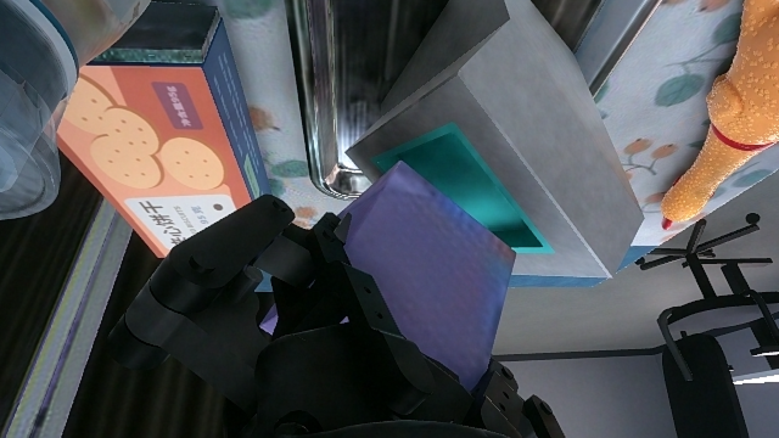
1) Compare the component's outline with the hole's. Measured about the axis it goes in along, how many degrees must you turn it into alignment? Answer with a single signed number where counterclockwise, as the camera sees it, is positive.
-9 degrees
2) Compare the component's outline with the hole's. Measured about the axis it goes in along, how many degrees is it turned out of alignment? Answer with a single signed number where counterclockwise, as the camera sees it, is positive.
+9 degrees
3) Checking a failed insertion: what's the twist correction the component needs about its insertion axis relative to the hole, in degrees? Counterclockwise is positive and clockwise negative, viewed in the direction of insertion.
-9°
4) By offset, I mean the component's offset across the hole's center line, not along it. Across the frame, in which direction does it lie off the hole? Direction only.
left
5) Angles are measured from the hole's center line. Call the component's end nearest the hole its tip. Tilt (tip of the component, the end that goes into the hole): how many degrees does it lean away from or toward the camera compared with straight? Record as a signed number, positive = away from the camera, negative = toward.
14°
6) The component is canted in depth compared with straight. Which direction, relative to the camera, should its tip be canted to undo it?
Toward the camera
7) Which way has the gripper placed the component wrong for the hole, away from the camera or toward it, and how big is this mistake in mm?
Away from the camera, 4.5 mm.
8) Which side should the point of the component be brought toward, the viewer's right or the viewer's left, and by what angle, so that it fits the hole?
The viewer's right, 11°
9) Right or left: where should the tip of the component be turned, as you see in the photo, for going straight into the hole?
right
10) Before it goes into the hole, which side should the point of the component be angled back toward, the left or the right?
It should be angled back toward the right.
